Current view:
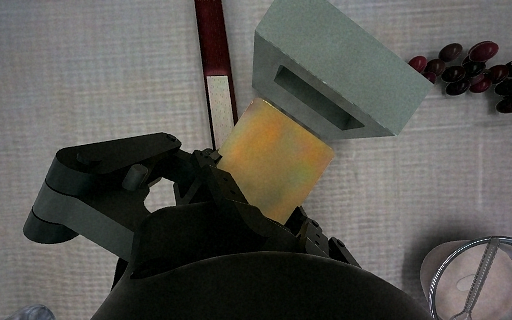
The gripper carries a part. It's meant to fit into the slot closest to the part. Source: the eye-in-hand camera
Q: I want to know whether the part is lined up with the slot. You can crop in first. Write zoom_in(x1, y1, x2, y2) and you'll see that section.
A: zoom_in(170, 20, 440, 290)
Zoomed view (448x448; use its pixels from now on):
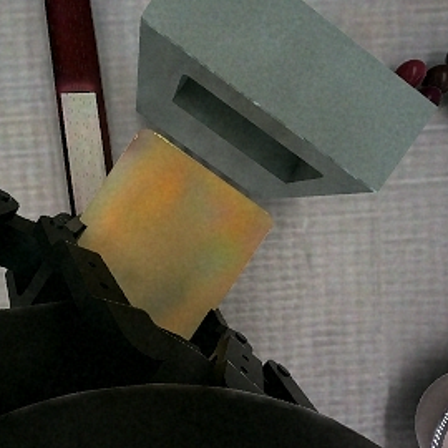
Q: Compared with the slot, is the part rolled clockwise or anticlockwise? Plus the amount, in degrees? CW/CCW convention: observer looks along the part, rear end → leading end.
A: clockwise, 2 degrees
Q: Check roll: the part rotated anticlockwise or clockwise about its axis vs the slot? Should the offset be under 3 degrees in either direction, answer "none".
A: none
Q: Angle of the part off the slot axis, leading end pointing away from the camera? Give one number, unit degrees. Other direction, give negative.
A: +1
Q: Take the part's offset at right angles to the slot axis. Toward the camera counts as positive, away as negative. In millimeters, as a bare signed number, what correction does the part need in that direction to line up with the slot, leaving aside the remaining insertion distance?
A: -5.0
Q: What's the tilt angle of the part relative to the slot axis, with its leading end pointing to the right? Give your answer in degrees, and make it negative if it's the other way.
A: 0
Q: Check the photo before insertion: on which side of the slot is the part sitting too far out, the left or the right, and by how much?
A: The left, 4.0 mm
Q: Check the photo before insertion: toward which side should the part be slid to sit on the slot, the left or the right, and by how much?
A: The right, 4.0 mm
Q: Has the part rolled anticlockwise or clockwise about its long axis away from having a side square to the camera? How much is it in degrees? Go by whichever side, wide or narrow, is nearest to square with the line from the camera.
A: clockwise, 10 degrees
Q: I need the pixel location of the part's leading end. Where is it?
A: x=204, y=175
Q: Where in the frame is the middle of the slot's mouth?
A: x=241, y=135
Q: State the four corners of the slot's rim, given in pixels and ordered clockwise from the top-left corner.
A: x=183, y=71, x=326, y=177, x=285, y=183, x=171, y=101
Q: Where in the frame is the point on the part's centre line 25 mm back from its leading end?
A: x=175, y=218
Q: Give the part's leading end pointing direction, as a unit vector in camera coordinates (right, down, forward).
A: [0.56, -0.83, -0.03]
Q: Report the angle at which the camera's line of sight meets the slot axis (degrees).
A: 68 degrees
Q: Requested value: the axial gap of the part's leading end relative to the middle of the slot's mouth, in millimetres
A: 27.3 mm
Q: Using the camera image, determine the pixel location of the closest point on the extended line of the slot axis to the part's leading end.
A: x=209, y=181
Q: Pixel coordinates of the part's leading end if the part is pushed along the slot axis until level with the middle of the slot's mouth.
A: x=236, y=127
